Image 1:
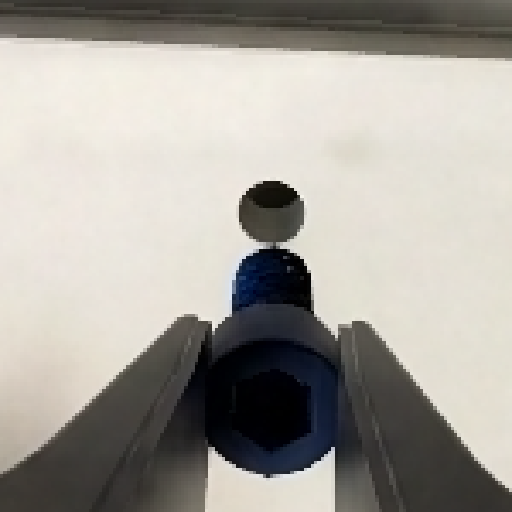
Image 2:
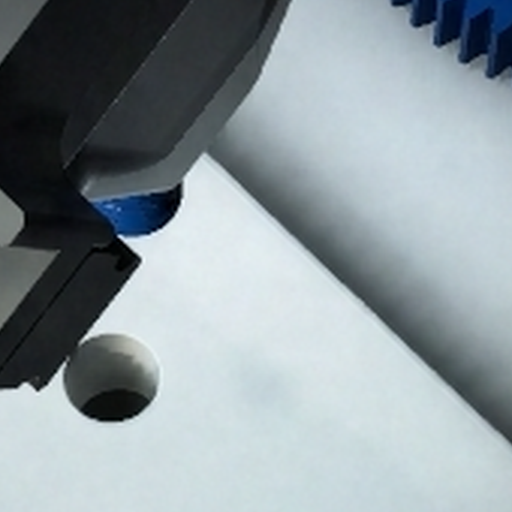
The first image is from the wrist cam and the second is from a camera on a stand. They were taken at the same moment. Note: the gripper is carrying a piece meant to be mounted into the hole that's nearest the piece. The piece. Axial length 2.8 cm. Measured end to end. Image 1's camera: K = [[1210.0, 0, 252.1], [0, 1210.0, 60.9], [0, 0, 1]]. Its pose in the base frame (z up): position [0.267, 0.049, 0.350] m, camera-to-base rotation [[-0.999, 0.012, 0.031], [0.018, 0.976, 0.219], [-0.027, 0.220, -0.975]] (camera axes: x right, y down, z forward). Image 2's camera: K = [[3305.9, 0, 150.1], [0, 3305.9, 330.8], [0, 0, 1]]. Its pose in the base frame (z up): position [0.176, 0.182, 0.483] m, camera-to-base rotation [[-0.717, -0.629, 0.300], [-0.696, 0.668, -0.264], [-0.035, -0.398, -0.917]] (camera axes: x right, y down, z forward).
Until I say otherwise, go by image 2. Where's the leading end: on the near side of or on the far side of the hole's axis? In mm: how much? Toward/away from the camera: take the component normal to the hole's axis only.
Far side, 2 mm
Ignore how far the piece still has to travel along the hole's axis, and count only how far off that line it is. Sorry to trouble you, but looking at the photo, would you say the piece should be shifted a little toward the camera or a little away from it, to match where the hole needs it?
toward
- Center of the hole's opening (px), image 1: [271, 212]
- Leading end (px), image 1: [272, 281]
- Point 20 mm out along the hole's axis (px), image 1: [269, 269]
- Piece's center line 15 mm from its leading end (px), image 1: [272, 341]
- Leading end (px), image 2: [134, 193]
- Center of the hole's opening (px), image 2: [111, 377]
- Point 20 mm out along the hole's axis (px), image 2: [101, 290]
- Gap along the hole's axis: 34 mm
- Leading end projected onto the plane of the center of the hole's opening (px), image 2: [148, 349]
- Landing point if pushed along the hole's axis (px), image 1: [275, 181]
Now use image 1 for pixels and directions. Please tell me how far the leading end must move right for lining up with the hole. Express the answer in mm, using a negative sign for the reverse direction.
0
